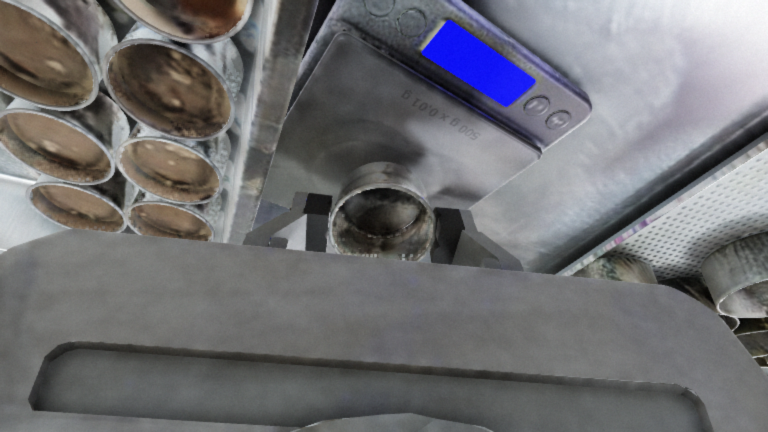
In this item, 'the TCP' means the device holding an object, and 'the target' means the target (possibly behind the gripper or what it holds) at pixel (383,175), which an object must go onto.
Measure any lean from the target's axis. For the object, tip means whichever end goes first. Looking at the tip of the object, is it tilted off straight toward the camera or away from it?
Away

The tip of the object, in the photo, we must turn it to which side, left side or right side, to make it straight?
right
